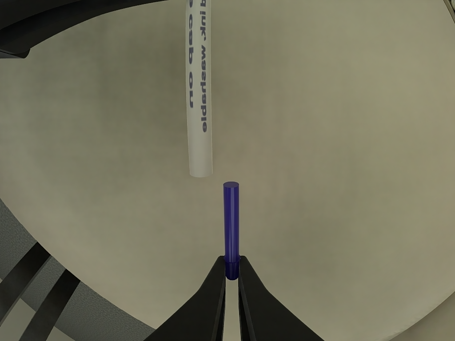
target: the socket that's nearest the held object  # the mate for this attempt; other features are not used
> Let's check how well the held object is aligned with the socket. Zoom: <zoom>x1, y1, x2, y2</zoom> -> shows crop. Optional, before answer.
<zoom>150, 130, 280, 260</zoom>
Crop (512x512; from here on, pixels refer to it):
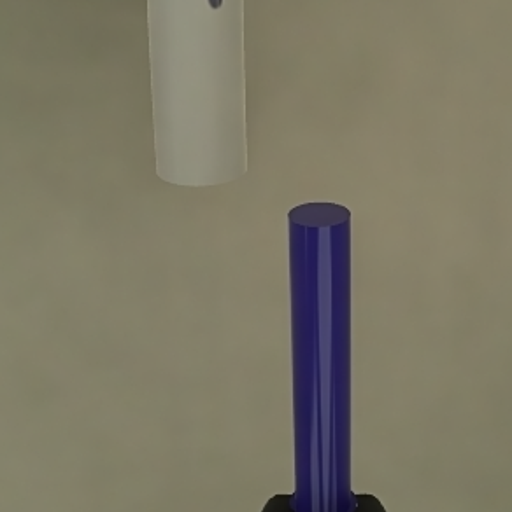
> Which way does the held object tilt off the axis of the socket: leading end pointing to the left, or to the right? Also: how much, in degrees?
Left, 1°
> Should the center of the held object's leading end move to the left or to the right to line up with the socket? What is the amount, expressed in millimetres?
Left, 10.8 mm
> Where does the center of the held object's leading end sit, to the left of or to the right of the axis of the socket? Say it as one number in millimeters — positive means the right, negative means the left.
10.8
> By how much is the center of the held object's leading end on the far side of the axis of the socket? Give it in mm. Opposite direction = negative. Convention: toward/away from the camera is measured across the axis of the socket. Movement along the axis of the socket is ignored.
2.1
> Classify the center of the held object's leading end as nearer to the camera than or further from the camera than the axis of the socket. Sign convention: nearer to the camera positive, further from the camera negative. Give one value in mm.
-2.1
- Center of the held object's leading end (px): [319, 214]
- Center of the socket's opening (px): [202, 169]
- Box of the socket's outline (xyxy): [164, 156, 239, 183]
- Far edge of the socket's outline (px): [204, 156]
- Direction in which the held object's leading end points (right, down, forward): [-0.02, -0.94, -0.34]
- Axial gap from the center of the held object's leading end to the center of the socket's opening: 5.7 mm
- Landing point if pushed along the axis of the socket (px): [319, 158]
